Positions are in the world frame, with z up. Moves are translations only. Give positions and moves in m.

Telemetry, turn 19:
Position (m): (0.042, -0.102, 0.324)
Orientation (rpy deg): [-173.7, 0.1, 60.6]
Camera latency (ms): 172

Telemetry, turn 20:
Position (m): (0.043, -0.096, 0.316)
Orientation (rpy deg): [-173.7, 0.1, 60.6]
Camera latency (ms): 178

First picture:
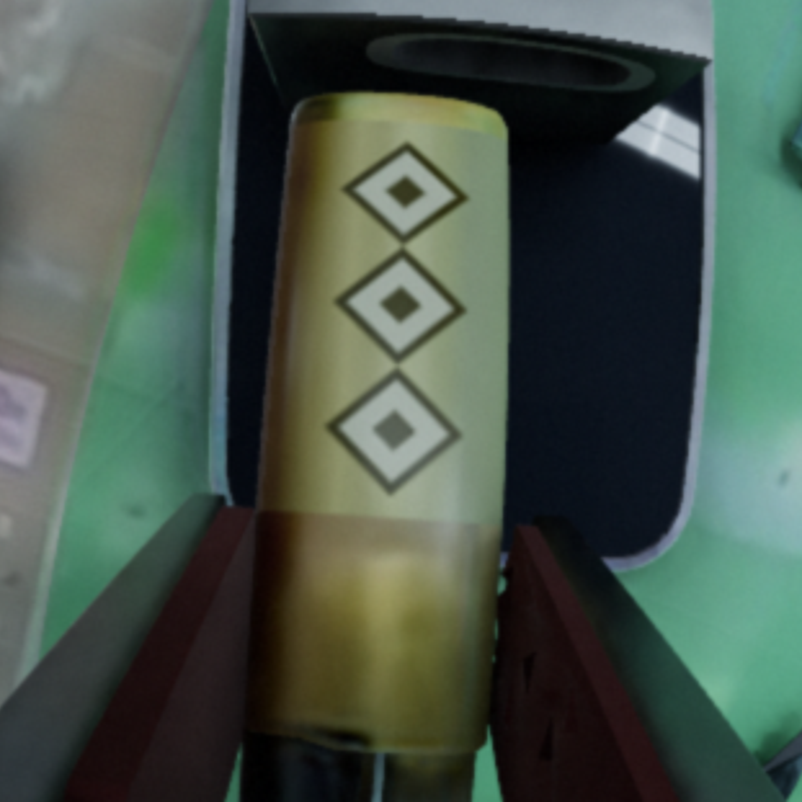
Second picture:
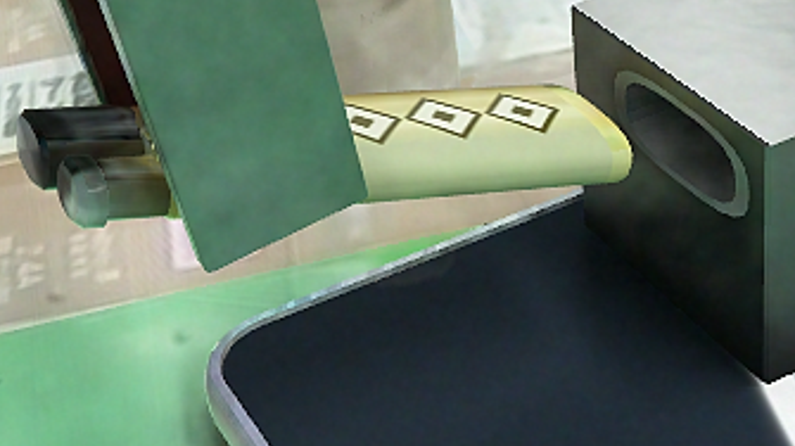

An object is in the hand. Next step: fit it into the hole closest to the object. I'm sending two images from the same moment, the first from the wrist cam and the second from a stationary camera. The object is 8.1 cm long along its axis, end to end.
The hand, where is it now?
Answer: (0.043, -0.096, 0.316)

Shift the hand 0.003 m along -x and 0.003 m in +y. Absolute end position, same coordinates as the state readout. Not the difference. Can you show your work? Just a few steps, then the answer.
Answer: Now at (0.043, -0.096, 0.316)
Move by (-0.003, 0.003, 0.000)
x: 0.043 - 0.003 = 0.040
y: -0.096 + 0.003 = -0.093
z: 0.316 + 0.000 = 0.316
Answer: (0.040, -0.093, 0.316)
